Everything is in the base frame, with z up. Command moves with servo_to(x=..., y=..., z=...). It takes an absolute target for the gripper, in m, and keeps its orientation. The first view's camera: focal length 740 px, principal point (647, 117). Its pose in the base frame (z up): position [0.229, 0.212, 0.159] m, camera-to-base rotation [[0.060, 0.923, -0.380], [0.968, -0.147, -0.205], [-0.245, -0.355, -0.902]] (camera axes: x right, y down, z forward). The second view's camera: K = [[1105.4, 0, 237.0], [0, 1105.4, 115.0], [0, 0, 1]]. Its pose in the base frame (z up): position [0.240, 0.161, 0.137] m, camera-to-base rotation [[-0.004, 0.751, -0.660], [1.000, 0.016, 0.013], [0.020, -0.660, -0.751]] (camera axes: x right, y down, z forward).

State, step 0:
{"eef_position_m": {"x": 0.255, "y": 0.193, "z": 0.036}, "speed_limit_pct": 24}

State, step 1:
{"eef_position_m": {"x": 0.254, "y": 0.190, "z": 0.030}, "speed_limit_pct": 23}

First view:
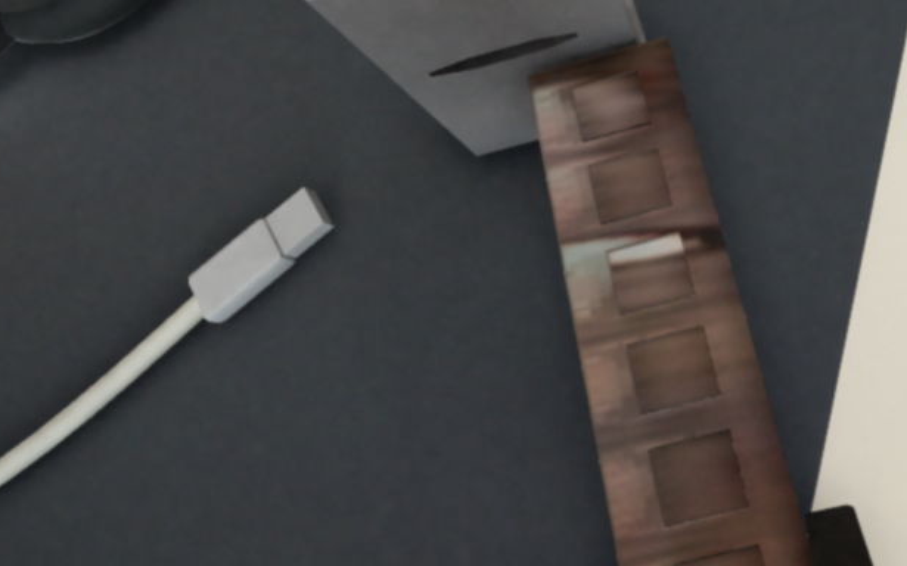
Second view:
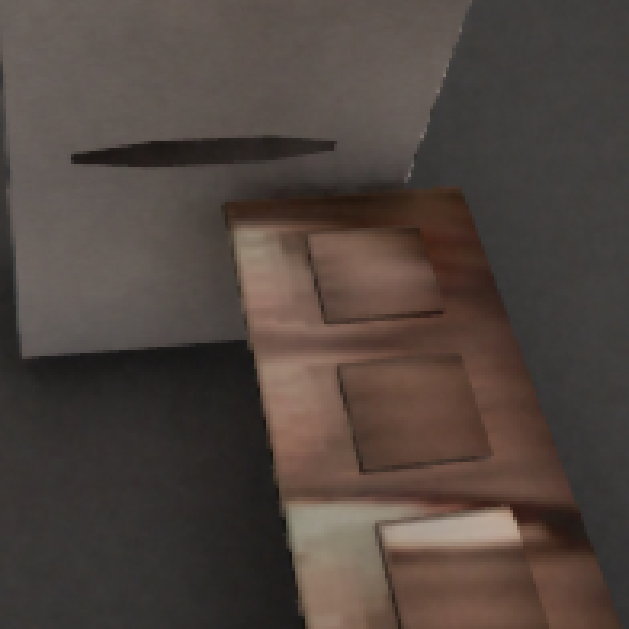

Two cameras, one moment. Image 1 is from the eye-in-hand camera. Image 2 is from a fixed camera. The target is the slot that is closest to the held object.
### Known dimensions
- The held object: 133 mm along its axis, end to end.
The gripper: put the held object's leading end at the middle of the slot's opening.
servo_to(x=0.255, y=0.174, z=0.038)
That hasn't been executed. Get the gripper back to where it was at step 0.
servo_to(x=0.255, y=0.193, z=0.036)
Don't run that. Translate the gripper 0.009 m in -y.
servo_to(x=0.254, y=0.181, z=0.030)
